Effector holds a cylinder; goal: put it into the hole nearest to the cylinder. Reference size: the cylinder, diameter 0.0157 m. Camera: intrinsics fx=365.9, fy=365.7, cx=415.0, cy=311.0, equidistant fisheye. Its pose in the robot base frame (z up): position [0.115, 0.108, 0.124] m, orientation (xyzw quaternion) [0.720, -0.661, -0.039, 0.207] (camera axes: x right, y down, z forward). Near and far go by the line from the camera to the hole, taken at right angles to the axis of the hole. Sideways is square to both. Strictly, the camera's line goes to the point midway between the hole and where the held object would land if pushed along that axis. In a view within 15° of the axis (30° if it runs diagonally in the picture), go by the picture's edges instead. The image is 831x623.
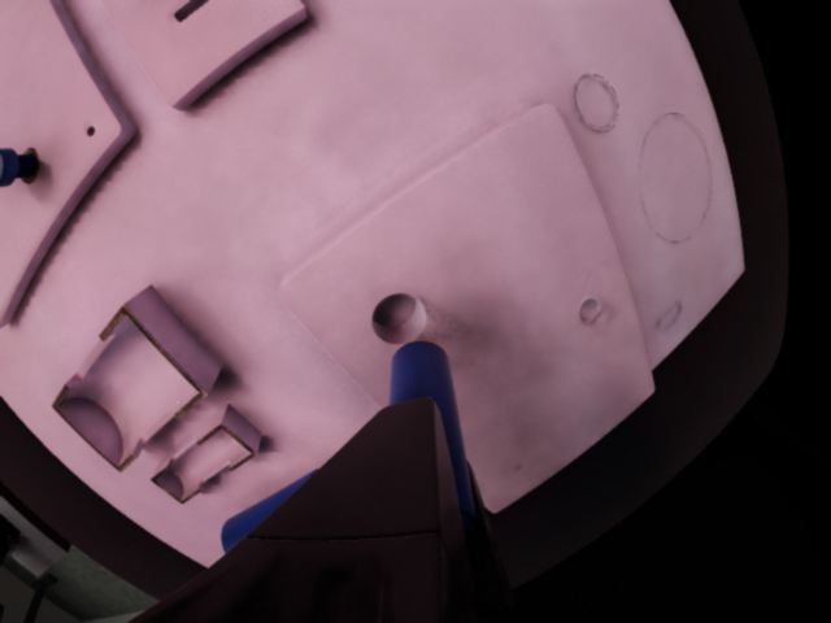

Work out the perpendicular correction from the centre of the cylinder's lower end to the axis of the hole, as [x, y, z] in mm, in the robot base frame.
[4.7, 2.4, 0.0]
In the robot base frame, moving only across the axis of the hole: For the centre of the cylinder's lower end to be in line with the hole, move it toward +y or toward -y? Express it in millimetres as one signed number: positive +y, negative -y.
2
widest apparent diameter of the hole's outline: 54 px
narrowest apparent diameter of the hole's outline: 49 px
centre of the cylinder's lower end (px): [420, 365]
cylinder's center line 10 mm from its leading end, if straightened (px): [429, 384]
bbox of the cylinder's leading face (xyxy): [390, 340, 449, 388]
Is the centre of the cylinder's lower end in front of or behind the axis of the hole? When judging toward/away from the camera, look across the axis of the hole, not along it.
behind
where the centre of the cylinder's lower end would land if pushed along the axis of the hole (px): [405, 333]
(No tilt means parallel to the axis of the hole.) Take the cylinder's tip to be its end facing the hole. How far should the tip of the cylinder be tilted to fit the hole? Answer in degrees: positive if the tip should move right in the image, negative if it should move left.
-13°
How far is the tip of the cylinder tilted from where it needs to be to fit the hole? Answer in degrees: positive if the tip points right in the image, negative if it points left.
+13°
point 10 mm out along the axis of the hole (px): [405, 332]
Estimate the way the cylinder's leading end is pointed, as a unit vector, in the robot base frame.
[0.12, -0.18, -0.98]
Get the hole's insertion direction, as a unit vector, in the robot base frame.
[0.00, 0.00, -1.00]
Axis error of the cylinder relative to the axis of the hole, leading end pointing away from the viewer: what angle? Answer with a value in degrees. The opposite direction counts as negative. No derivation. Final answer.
-1
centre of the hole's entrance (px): [399, 319]
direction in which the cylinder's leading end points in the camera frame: [-0.02, -0.45, 0.90]
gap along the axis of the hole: 21 mm
